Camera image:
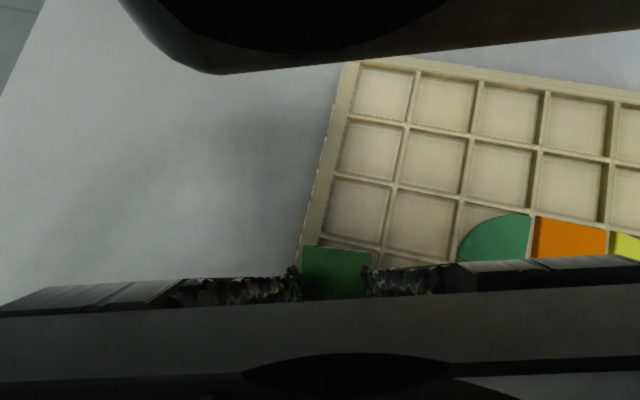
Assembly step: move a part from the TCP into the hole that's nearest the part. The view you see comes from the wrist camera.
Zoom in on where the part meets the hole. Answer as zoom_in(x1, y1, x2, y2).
zoom_in(270, 230, 440, 400)
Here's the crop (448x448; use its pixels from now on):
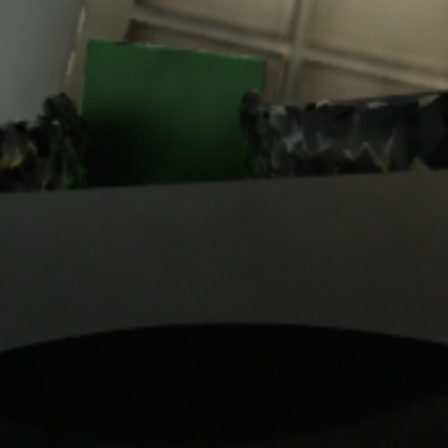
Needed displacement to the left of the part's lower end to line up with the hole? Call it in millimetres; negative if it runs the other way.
-3.5
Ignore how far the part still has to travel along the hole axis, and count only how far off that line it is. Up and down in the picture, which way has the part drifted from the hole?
Down
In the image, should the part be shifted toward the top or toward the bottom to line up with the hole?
Toward the top
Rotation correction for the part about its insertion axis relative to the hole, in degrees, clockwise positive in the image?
+6
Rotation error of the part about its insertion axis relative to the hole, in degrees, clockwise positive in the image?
-6
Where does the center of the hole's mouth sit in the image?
[189, 116]
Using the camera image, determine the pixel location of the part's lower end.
[167, 136]
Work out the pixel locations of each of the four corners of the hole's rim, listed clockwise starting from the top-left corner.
[128, 15], [288, 53], [254, 223], [89, 180]
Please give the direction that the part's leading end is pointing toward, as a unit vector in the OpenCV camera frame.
[0.06, 0.15, 0.99]
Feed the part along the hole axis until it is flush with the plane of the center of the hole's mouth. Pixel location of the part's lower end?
[168, 124]
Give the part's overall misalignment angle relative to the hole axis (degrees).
1
